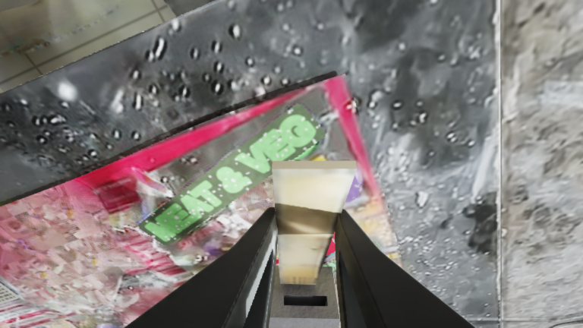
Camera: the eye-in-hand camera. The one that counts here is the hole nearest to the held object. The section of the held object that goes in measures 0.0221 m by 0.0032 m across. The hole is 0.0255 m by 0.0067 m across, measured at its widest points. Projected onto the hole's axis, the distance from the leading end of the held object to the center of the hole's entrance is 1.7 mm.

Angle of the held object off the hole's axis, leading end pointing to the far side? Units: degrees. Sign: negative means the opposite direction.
24.8

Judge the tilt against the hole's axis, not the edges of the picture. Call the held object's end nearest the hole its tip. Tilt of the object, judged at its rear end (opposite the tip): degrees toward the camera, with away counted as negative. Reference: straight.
24.8°

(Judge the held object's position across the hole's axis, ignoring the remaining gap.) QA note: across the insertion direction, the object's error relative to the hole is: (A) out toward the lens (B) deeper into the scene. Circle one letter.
B

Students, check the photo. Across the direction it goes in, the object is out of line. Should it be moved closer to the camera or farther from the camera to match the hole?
Closer

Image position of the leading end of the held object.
(298, 281)

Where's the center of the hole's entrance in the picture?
(305, 300)

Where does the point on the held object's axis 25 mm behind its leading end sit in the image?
(299, 271)

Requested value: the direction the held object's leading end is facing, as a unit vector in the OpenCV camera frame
[-0.01, 0.56, 0.83]

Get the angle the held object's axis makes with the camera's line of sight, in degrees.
13.0

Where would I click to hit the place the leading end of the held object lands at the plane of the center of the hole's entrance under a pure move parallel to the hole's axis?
(297, 283)

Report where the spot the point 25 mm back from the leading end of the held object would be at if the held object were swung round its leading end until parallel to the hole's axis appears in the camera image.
(300, 253)
